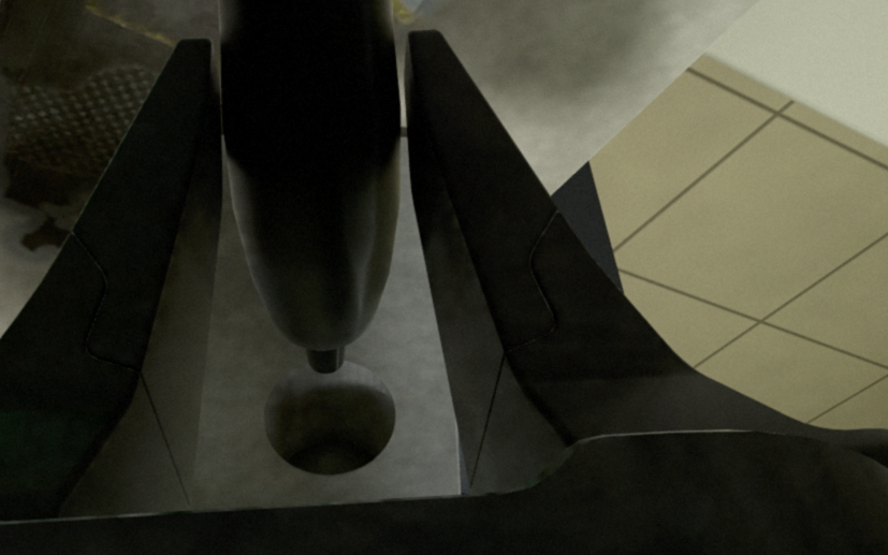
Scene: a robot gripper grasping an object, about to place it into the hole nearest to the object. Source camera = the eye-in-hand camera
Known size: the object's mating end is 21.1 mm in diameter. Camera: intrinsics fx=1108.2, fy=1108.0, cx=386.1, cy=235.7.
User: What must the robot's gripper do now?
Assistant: Tilt the object's tail end 10.9° away from the camera, pivoting on its leading end. Move the object 2.1 mm towards the camera. Then guide it straight in.
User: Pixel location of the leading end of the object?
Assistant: (326, 356)
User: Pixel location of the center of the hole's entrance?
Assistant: (329, 415)
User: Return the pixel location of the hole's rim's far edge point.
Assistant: (327, 359)
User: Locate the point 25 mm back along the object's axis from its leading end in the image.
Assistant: (322, 301)
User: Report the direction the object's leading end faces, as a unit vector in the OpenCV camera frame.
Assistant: [-0.03, 0.47, 0.88]
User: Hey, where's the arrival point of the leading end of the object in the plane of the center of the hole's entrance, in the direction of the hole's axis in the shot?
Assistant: (328, 405)
